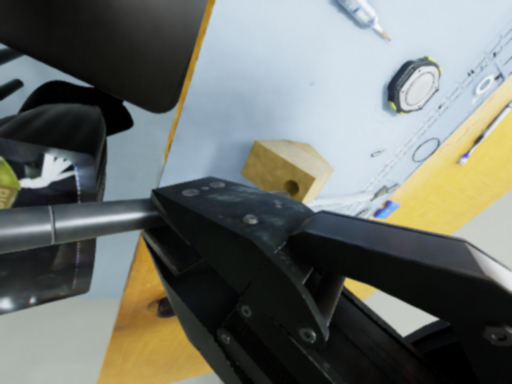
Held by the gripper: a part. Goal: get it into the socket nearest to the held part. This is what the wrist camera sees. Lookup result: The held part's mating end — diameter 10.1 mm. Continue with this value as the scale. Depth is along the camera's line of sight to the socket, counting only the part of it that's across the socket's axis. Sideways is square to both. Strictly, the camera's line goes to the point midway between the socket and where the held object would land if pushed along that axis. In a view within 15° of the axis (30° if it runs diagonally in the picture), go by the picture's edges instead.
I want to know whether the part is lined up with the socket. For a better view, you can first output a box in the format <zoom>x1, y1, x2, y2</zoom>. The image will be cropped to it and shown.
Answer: <zoom>240, 140, 340, 240</zoom>
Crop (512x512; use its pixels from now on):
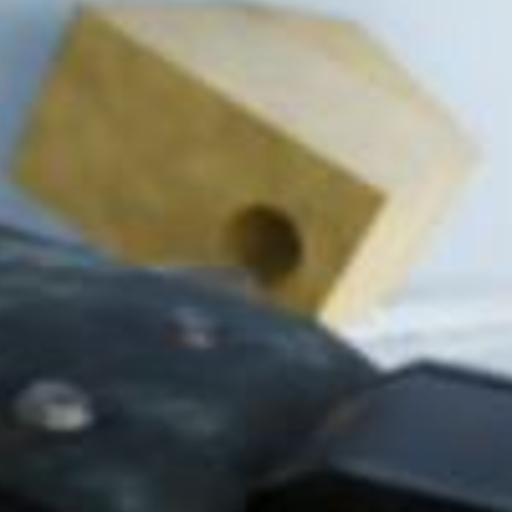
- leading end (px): (240, 286)
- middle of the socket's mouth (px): (260, 247)
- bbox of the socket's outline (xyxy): [221, 205, 301, 289]
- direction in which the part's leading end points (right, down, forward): [0.68, -0.06, 0.74]
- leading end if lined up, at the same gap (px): (233, 260)
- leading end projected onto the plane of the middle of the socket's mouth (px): (267, 272)
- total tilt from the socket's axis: 13°
